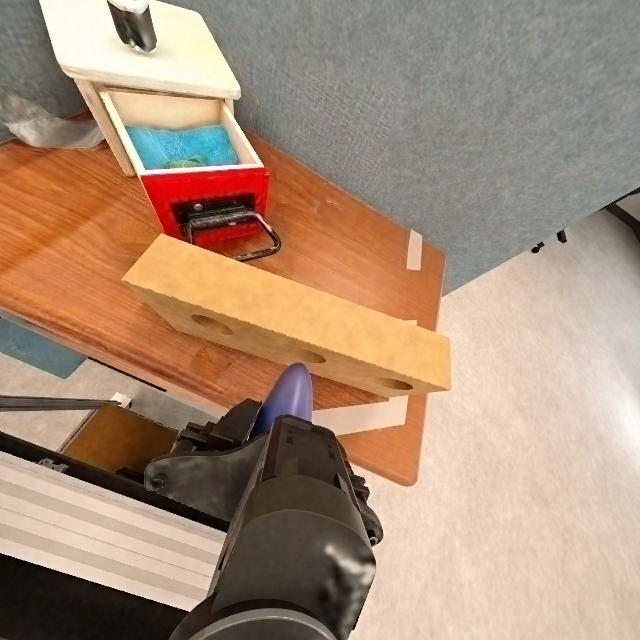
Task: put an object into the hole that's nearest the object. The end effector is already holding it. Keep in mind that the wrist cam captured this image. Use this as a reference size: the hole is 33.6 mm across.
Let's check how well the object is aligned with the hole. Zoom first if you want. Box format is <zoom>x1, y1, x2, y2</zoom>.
<zoom>250, 320, 360, 430</zoom>
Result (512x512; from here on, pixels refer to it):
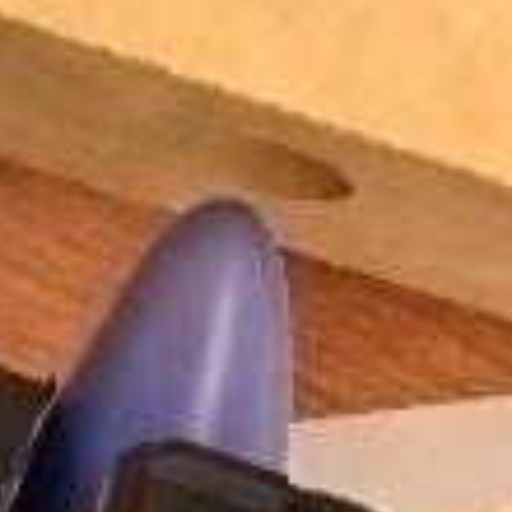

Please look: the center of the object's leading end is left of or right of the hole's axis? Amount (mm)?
Left, 2.9 mm

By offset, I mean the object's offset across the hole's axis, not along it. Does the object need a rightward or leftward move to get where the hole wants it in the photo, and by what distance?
Rightward, 2.9 mm

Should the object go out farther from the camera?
Yes

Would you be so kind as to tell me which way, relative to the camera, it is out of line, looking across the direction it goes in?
Toward the camera

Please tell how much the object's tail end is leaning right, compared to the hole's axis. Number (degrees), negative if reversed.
+1

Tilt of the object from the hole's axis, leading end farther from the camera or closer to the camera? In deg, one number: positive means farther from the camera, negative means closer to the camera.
+2

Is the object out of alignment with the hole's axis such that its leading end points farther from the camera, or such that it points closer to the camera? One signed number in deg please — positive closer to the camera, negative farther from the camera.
-2

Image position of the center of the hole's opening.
x=262, y=168

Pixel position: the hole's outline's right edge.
x=352, y=194

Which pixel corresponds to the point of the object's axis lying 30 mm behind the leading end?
x=182, y=385

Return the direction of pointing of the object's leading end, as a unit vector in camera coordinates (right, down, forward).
[0.23, -0.85, 0.47]

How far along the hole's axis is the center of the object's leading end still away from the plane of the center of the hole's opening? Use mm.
9.2 mm

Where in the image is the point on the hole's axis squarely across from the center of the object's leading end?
x=248, y=216

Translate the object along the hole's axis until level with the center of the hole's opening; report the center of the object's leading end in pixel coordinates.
x=251, y=149

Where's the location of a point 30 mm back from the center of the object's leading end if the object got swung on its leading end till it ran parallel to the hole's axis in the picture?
x=178, y=384
